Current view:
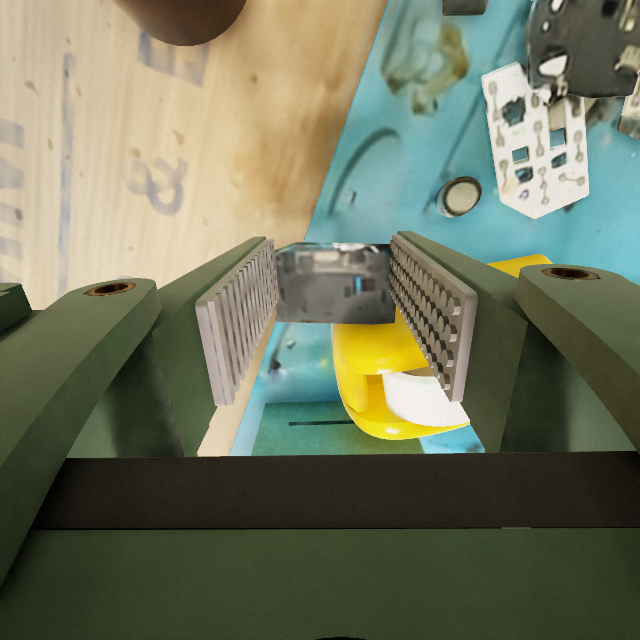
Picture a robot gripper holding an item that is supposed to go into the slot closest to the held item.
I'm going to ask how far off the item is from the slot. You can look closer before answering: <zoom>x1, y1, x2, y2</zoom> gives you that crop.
<zoom>130, 170, 500, 540</zoom>
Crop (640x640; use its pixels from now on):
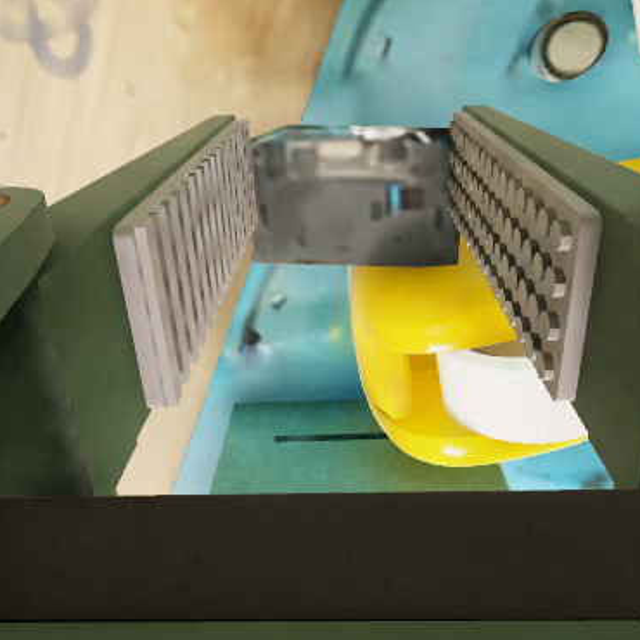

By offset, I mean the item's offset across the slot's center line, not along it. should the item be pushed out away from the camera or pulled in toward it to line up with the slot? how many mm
pushed out away from the camera, 12 mm

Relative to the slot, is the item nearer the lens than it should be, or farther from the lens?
Nearer

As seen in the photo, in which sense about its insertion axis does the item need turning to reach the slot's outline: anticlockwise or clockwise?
anticlockwise

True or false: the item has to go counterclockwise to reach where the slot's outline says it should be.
True.

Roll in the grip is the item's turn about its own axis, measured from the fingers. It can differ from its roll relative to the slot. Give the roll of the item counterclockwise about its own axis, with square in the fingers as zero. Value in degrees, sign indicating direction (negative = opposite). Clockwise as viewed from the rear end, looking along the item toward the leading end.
-6

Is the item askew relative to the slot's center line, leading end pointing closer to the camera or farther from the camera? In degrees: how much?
Farther, 9°

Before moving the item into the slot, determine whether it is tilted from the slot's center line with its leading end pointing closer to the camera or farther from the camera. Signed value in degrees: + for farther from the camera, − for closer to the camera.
9

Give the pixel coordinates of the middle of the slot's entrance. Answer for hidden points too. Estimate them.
(357, 436)

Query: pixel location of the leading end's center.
(352, 264)

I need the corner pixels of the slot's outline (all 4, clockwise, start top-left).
(274, 436), (441, 431), (442, 437), (273, 442)

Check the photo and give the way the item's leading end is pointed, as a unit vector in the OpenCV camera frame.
[0.05, 0.86, 0.51]

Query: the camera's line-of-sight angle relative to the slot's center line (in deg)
51°

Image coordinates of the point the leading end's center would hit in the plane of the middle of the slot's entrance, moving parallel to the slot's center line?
(358, 465)

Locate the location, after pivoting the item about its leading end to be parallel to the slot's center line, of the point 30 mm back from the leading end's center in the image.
(348, 134)

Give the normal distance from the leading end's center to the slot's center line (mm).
12 mm
